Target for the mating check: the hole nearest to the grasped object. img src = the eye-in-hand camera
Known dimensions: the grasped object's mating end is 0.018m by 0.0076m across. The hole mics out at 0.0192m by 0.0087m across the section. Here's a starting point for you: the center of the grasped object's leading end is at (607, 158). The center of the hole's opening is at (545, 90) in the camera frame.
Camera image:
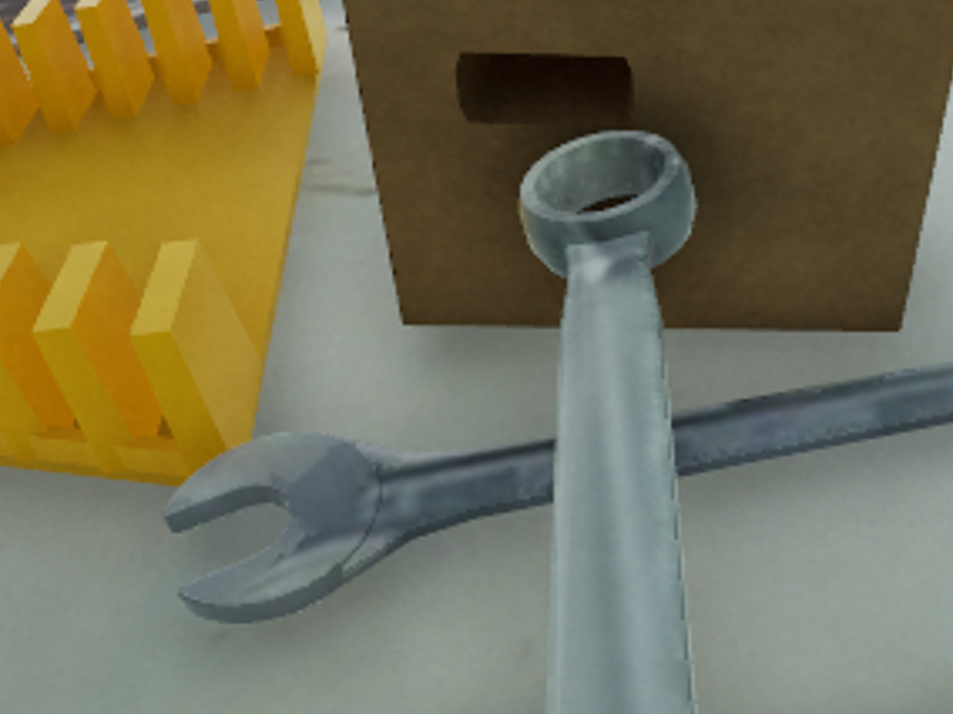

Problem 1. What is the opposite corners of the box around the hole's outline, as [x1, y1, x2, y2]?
[452, 51, 633, 126]
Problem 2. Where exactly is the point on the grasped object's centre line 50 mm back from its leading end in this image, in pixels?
(613, 523)
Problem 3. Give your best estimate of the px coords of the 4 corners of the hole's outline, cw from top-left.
(452, 51), (632, 57), (633, 126), (461, 122)
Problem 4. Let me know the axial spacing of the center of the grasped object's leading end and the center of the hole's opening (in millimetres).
3 mm
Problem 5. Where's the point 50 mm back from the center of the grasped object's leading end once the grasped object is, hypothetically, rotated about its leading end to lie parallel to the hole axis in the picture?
(565, 536)
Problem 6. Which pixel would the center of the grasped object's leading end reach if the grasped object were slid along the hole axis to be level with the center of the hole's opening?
(609, 144)
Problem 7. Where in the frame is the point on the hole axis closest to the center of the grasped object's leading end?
(542, 103)
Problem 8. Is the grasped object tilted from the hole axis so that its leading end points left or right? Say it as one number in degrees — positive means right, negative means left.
-3.7
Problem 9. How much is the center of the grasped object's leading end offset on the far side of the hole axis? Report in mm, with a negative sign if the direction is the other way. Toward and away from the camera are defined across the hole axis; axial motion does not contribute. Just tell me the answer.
6
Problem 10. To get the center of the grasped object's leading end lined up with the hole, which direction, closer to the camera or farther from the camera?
closer
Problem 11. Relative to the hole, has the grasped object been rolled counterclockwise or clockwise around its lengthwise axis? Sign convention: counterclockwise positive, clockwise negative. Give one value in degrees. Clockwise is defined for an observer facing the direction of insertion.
11.9
